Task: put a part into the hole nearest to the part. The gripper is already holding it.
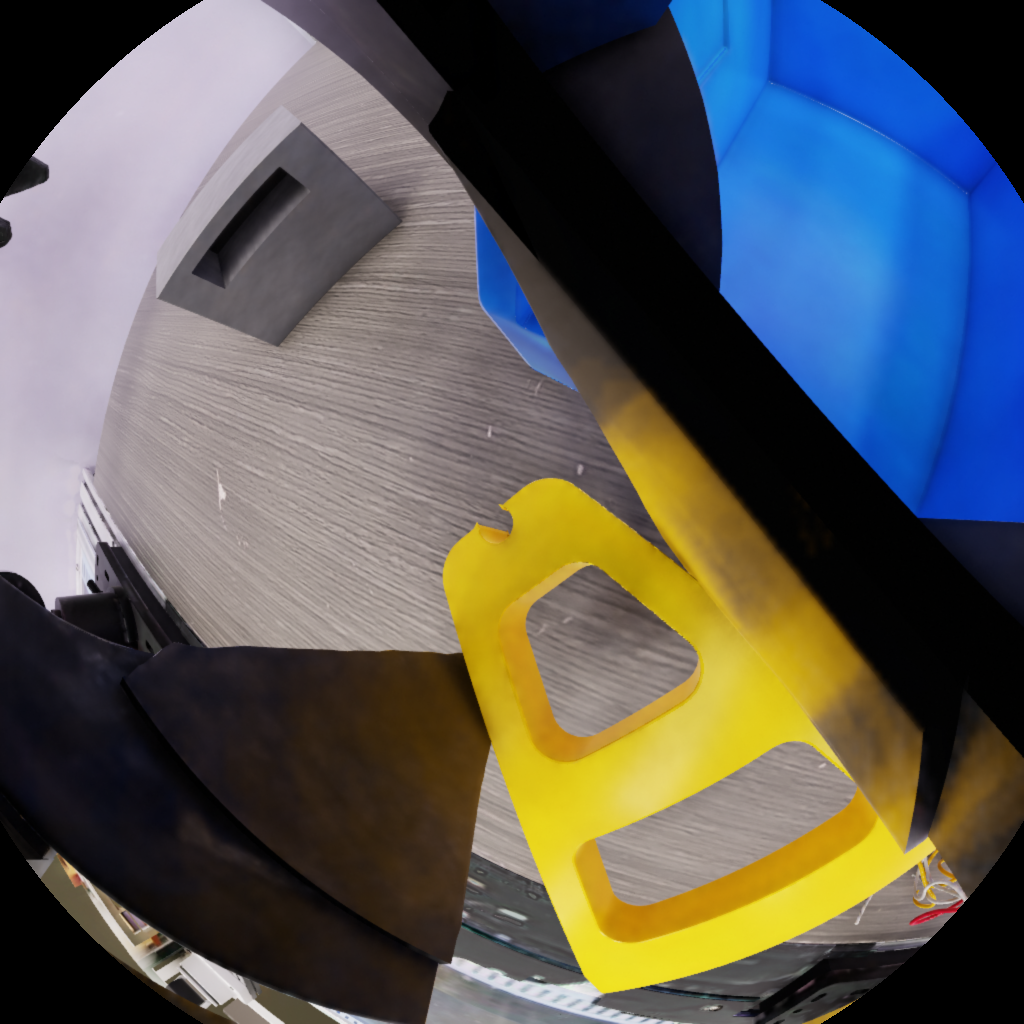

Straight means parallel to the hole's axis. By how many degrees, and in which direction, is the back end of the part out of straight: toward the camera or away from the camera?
10°, toward the camera

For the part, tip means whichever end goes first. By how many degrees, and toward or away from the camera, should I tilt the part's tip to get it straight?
10 degrees, toward the camera.

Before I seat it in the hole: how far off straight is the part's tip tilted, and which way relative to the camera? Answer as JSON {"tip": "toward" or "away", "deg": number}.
{"tip": "away", "deg": 10}

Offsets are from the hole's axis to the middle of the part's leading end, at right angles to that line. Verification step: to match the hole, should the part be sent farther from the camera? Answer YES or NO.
NO

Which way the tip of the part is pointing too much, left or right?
It points too much to the right.

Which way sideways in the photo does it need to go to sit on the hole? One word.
left
